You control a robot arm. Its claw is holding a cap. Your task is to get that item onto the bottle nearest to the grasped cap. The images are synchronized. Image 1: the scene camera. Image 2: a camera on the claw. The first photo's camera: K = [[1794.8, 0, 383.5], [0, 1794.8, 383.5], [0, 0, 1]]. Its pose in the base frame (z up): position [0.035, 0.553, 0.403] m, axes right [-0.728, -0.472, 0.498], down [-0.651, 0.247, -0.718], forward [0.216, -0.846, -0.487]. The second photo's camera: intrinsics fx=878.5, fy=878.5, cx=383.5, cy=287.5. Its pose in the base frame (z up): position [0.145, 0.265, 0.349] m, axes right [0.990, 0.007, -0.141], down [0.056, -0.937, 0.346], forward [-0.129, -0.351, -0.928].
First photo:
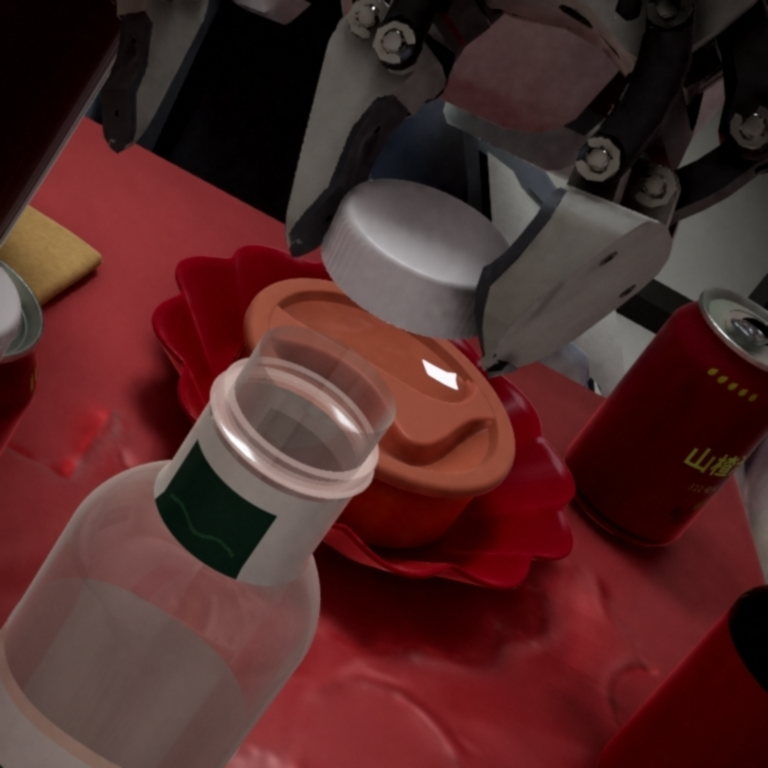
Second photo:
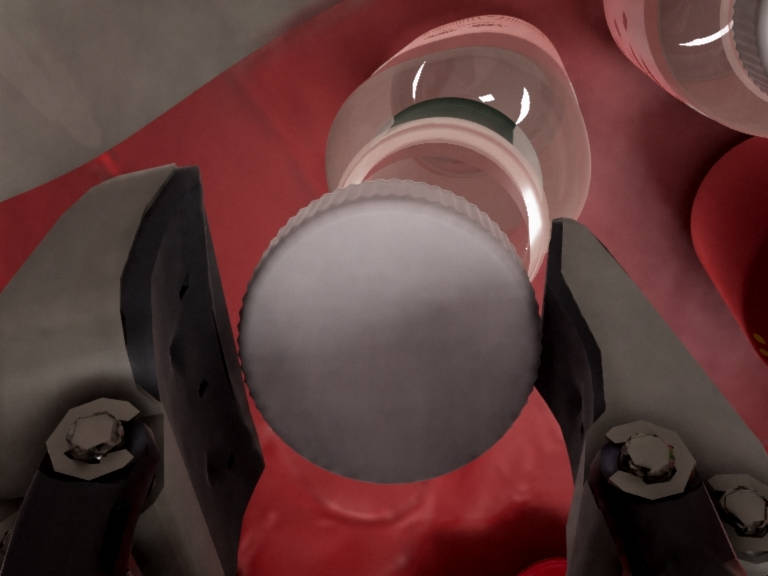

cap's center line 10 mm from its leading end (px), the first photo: (427, 243)
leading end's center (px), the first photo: (409, 280)
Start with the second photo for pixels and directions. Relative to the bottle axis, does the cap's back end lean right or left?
right
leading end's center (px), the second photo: (391, 319)
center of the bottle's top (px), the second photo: (436, 233)
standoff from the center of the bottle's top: 44.2 mm
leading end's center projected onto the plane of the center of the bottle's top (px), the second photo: (421, 232)
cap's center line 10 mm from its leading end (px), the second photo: (389, 341)
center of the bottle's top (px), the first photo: (302, 416)
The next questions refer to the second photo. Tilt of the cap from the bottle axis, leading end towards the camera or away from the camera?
away
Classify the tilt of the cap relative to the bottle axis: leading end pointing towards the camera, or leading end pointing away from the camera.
away
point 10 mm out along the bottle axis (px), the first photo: (323, 385)
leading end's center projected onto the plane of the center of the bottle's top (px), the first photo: (311, 425)
